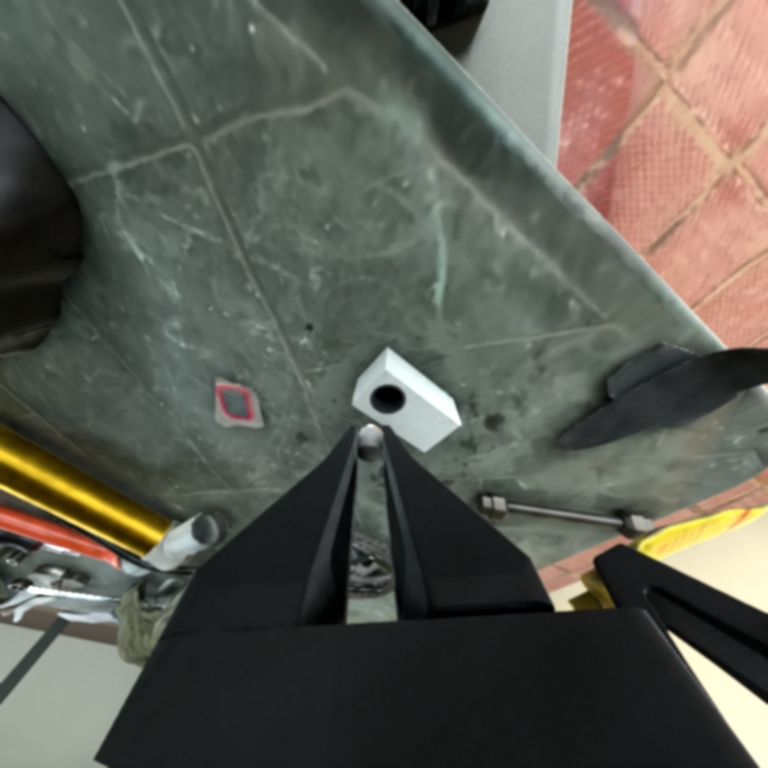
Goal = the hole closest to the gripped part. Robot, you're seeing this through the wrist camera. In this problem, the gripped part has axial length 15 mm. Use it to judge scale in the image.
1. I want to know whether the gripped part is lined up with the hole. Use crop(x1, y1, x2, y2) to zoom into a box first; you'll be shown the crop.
crop(320, 370, 420, 470)
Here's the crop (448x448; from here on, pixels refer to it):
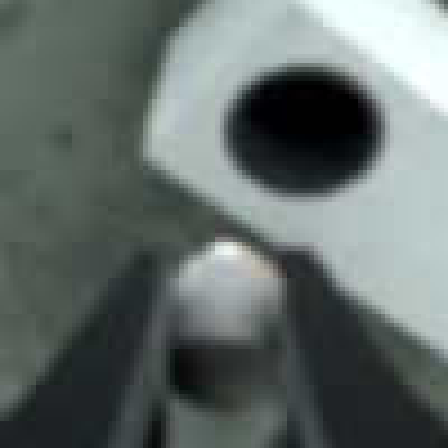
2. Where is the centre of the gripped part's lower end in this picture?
[228, 270]
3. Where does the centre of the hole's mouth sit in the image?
[304, 133]
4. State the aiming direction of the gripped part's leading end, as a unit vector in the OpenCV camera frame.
[0.04, -0.54, 0.84]
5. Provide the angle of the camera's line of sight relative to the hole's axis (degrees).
35 degrees
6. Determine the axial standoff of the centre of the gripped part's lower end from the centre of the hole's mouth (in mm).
16 mm
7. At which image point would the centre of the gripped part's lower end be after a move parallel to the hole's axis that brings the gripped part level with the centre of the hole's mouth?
[241, 180]
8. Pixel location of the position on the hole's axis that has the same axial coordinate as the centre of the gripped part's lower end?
[299, 221]
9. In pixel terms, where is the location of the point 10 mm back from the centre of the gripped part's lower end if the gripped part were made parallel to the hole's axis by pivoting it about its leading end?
[220, 336]
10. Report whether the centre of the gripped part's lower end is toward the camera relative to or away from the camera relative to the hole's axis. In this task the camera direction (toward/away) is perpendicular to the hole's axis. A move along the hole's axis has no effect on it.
away
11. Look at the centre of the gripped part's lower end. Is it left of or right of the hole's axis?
left
